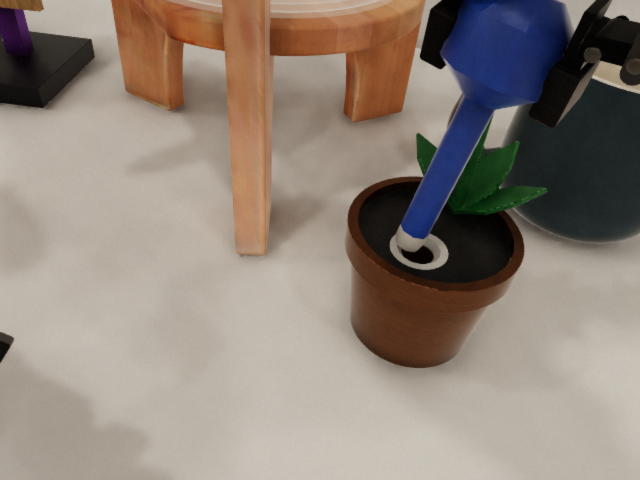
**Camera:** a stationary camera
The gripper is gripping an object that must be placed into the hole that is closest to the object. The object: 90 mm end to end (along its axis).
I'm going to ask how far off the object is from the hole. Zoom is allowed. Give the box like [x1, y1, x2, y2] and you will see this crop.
[330, 170, 450, 290]
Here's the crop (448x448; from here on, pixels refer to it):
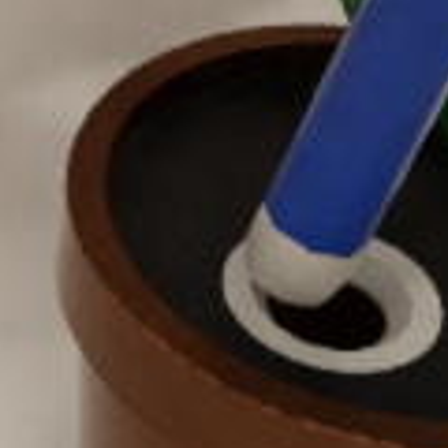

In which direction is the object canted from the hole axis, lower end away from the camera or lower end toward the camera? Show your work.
If it were straight, the object would be seen about 50° from end-on
It's seen about 59° from end-on
Its rear end leans 59 - 50 = 9° away from the camera, so its lower end points toward the camera
Answer: Toward

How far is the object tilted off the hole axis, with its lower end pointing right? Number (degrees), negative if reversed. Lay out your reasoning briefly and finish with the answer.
Lower end at (286, 279)
30 mm back along its center line: (417, 22)
If it were straight, that would be at (352, 27)
The difference has a component of 62.0 px right
At about 11.41 px/mm, that's 62.0 / 11.41 = 5.4 mm
Its rear end leans asin(5.4 / 30) = 10° that way, so its lower end points left
Answer: -10

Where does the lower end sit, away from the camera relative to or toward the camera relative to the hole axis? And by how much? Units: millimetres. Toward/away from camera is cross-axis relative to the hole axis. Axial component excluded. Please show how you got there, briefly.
Lower end at (286, 279), hole at (332, 294)
Gap along the axis ≈ 3.0 mm
Pushed straight in, it lands at (280, 302)
Its miss has a component of 20.5 px toward the camera
Scale that way ≈ 6.53 px/mm
Offset = 20.5 / 6.53 = 3.1 mm
Answer: 3.1 mm toward
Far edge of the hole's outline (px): (344, 248)
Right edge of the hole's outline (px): (407, 314)
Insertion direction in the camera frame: [-0.09, 0.75, 0.66]
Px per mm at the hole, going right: 10.2
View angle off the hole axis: 50°
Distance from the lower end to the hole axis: 5.6 mm
